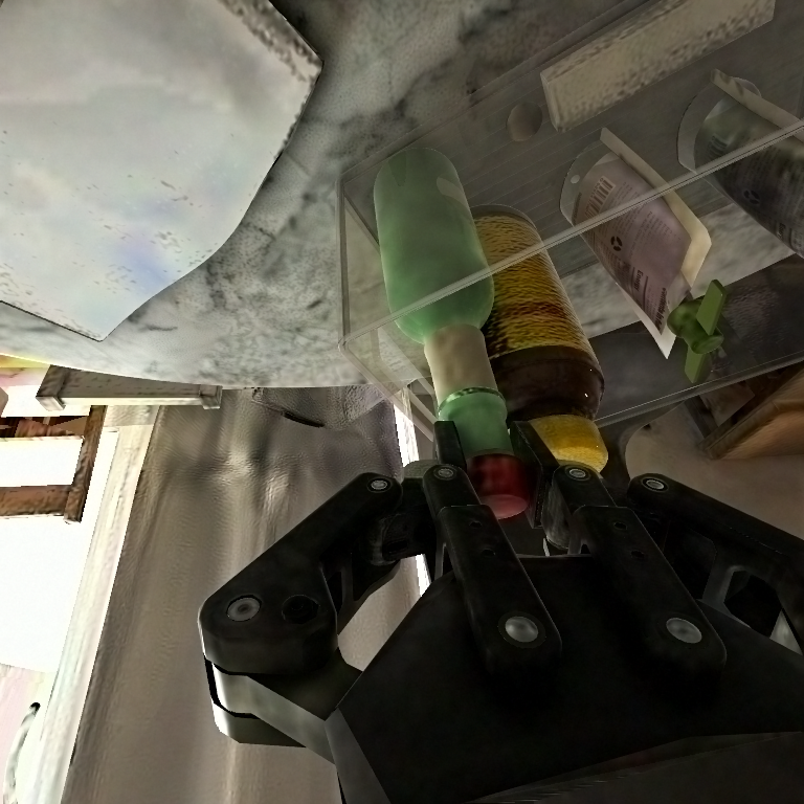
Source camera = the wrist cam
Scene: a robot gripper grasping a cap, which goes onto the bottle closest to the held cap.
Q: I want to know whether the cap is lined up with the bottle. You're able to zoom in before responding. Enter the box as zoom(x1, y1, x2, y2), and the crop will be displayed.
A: zoom(410, 400, 560, 550)
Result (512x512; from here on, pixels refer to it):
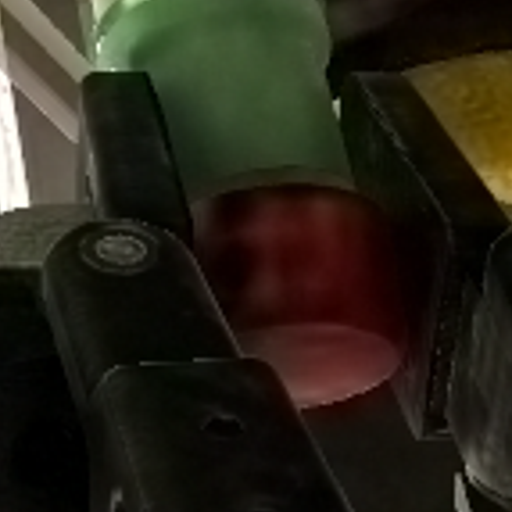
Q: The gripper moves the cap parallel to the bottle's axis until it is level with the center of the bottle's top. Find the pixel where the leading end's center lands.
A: [252, 189]
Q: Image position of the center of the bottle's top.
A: [254, 220]
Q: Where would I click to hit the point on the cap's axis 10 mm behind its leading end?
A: [279, 336]
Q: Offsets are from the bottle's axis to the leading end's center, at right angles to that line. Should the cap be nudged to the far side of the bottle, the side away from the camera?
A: Yes
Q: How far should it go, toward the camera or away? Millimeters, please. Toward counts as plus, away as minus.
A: -7.0 mm
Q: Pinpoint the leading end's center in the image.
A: [265, 240]
